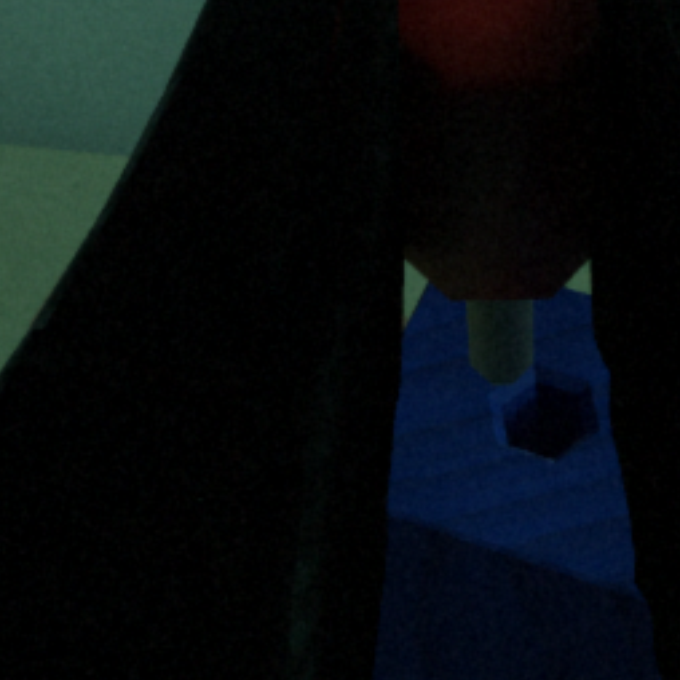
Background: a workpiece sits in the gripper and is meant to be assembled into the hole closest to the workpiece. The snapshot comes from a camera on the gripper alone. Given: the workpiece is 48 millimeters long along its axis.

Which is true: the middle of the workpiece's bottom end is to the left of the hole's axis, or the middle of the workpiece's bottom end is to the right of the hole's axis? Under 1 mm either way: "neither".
left
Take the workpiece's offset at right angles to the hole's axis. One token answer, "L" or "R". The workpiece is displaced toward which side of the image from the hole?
L
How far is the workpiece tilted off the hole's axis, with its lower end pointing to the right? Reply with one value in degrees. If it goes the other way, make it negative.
-1
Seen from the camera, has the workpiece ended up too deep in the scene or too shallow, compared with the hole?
Too shallow
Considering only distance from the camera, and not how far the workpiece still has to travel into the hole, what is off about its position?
It is too close to the camera
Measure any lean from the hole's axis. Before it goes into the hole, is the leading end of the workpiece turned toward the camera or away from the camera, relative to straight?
away
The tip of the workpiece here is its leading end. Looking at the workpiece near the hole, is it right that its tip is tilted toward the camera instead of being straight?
No
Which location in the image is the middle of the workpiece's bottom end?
(501, 370)
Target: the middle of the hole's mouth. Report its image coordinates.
(544, 412)
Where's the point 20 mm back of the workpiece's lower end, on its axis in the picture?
(497, 229)
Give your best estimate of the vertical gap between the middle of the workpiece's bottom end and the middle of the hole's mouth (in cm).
1.30 cm
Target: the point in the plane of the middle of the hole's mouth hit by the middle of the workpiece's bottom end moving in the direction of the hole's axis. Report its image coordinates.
(510, 496)
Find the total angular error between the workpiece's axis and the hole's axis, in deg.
16°
